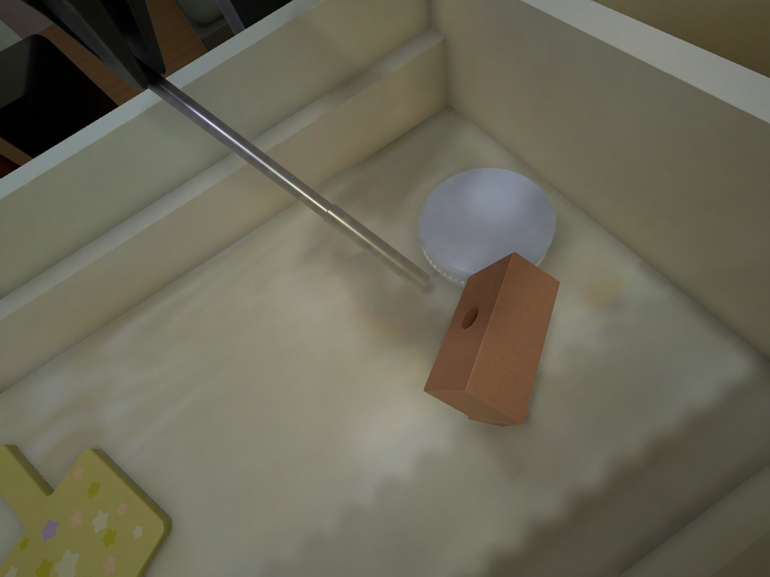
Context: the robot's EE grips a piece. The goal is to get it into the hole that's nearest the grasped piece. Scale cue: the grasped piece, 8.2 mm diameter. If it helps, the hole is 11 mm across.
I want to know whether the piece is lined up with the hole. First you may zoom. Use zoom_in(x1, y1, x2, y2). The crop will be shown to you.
zoom_in(340, 190, 490, 340)
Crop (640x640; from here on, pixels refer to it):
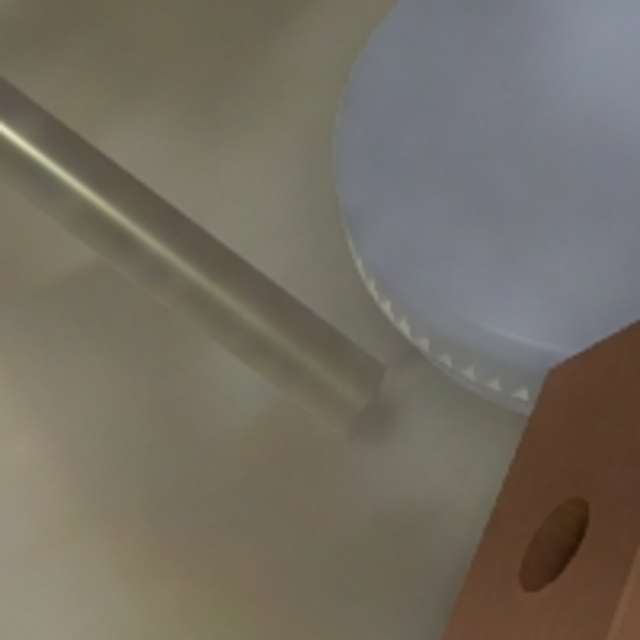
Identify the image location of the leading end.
(360, 398)
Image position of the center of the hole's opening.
(553, 544)
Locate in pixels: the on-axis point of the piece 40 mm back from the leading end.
(35, 155)
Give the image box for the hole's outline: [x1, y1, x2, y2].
[519, 497, 589, 592]
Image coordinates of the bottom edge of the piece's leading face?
(335, 431)
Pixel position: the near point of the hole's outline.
(573, 557)
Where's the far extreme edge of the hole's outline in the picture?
(535, 532)
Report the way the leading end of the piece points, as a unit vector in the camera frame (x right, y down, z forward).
[0.80, 0.59, 0.10]
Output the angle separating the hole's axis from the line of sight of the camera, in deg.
67°
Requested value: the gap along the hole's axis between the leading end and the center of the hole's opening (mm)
24 mm
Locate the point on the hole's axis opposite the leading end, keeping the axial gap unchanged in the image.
(353, 421)
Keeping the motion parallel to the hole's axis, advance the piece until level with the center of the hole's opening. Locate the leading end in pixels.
(557, 520)
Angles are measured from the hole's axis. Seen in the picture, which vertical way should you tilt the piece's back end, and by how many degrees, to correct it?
Down, 5°
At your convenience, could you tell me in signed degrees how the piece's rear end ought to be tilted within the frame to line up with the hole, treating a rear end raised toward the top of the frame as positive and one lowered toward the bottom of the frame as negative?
-5°
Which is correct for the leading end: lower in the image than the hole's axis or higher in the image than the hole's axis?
Higher
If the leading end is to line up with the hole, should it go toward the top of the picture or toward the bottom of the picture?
Down
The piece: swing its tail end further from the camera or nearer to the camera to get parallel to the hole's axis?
Nearer
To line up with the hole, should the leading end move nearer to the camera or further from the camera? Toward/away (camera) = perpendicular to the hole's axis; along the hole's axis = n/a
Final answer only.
Nearer
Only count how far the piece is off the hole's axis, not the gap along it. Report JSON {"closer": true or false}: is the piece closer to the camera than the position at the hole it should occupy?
{"closer": false}
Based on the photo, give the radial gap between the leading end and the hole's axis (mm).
3 mm
